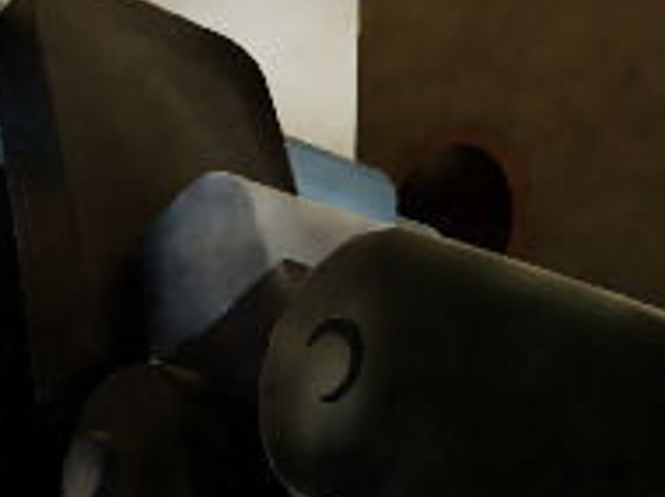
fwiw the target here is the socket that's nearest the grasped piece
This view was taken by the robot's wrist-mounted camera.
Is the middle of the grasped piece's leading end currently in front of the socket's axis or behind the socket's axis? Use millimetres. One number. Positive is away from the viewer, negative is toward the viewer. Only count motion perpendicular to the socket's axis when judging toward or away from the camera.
-2.1
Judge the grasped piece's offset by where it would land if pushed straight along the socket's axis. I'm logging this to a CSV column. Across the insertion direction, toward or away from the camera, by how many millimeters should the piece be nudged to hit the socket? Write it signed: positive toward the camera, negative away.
-2.1
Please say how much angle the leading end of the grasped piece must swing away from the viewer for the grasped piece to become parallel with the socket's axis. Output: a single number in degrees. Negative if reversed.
+4
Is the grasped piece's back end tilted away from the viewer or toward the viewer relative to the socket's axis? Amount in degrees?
away, 4°
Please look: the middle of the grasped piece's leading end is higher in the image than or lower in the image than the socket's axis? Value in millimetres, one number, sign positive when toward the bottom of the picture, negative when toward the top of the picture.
+2.0
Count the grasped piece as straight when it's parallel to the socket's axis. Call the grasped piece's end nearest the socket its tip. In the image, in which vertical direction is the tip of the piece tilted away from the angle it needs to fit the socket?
Down
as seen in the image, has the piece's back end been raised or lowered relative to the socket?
it's been raised.
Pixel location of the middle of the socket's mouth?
(447, 225)
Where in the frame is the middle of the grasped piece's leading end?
(438, 246)
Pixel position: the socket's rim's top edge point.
(471, 144)
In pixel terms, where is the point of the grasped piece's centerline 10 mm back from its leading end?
(356, 215)
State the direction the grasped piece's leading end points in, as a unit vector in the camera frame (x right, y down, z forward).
[0.79, 0.30, 0.53]
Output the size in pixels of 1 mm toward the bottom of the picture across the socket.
10.8
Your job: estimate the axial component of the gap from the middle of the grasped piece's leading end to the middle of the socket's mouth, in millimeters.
2.6 mm
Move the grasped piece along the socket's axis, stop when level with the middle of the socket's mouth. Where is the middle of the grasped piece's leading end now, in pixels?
(457, 251)
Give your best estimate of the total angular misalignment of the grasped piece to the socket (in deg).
5°
